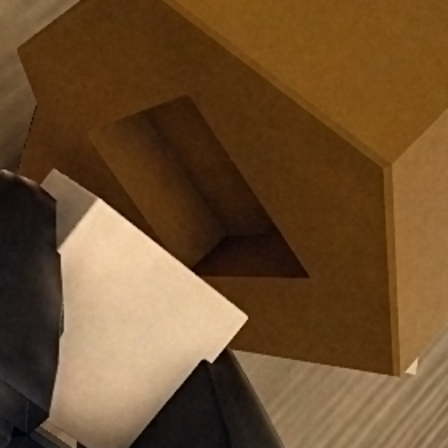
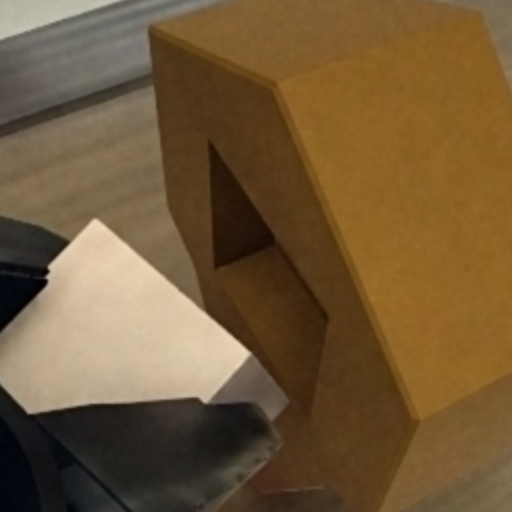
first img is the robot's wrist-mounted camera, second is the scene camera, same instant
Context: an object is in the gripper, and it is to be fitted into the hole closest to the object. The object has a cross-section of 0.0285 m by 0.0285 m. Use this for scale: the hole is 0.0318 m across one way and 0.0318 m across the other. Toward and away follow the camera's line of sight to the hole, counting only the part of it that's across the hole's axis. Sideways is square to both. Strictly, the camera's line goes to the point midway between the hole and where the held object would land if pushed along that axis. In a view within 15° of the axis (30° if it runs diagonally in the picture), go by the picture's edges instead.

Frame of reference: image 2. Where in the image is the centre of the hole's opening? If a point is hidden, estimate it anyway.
(262, 289)

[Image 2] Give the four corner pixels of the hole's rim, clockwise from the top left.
(208, 137), (329, 316), (309, 422), (213, 270)

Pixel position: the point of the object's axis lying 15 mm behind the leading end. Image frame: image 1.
(82, 312)

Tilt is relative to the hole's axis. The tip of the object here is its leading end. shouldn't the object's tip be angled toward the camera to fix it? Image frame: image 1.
no

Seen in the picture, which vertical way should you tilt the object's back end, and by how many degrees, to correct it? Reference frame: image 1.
Up, 9.3°

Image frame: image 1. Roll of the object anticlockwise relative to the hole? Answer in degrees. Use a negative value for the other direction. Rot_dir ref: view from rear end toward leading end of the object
-2.8

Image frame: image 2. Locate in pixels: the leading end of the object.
(201, 316)

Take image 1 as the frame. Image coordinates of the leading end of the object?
(143, 236)

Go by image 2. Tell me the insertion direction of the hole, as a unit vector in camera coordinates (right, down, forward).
[0.84, -0.42, 0.33]

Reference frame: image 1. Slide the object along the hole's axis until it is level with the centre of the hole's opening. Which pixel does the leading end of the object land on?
(185, 197)

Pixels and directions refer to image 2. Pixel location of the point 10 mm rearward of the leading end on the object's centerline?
(153, 368)

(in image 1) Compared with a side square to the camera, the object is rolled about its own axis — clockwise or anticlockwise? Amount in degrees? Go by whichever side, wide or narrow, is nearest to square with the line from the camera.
22.9° clockwise

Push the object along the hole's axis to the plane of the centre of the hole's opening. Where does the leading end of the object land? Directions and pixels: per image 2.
(262, 289)

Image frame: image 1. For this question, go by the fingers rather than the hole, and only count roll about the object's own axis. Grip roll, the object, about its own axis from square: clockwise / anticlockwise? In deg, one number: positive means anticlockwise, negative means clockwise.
0.2

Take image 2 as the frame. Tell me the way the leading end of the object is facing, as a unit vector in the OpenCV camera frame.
[0.66, -0.74, 0.11]

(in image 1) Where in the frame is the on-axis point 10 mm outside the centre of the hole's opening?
(143, 237)

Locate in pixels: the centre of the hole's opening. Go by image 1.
(186, 198)

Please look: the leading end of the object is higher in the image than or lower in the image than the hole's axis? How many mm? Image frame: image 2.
0.0 mm
